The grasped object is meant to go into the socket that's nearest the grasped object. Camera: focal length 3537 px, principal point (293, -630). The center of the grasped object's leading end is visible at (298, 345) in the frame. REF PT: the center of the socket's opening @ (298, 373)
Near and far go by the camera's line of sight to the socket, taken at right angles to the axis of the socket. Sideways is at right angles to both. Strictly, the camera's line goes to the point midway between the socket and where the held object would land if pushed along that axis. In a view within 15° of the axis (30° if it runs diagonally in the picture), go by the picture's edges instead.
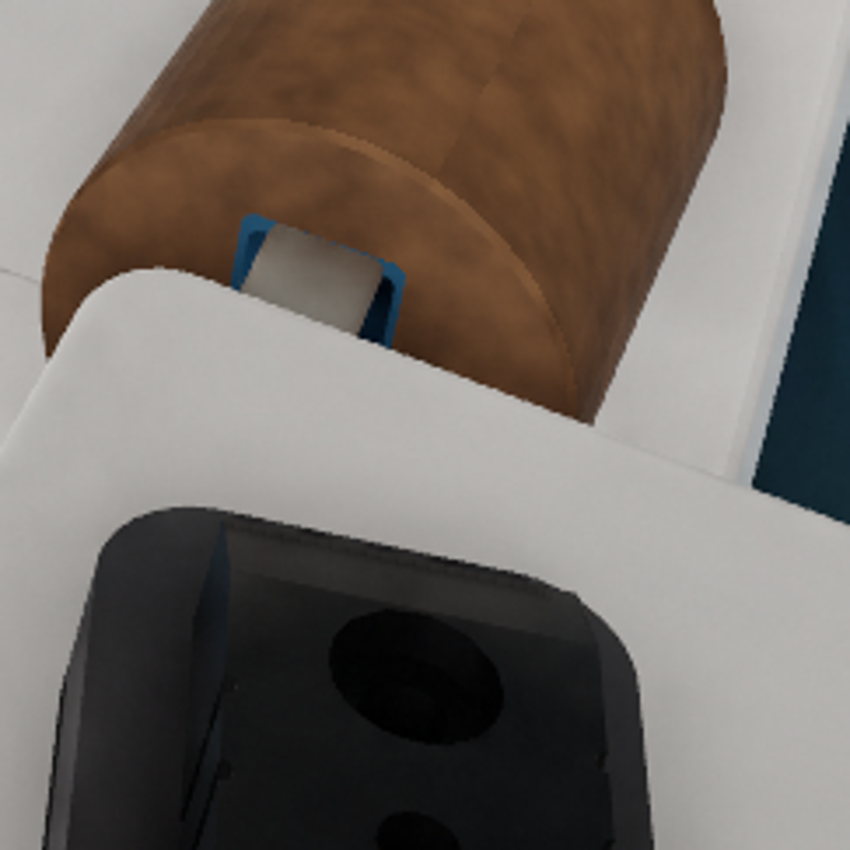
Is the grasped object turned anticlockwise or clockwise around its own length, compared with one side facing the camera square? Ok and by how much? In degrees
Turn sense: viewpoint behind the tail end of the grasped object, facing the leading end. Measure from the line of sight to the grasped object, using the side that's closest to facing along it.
6.0 deg anticlockwise
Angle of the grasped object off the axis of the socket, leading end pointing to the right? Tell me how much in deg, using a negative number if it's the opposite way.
-3.3
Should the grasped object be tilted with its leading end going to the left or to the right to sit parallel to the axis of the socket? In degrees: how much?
3.3 deg right
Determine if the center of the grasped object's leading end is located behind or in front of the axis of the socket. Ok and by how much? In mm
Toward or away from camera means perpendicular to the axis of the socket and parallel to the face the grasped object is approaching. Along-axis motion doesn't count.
4.4 mm in front
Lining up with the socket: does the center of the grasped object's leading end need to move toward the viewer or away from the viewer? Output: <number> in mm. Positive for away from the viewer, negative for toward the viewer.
4.4
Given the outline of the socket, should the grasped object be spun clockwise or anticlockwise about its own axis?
anticlockwise
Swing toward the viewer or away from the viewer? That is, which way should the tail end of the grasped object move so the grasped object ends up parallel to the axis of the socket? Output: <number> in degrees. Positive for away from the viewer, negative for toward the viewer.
3.8
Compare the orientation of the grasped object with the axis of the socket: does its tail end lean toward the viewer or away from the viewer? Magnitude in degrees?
3.8 deg toward
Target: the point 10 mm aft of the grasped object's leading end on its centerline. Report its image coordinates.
(247, 457)
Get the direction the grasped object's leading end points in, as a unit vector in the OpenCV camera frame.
[0.26, -0.31, 0.91]
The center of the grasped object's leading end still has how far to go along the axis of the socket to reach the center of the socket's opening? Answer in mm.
3.2 mm
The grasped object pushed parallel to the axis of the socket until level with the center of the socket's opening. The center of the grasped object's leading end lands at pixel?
(318, 311)
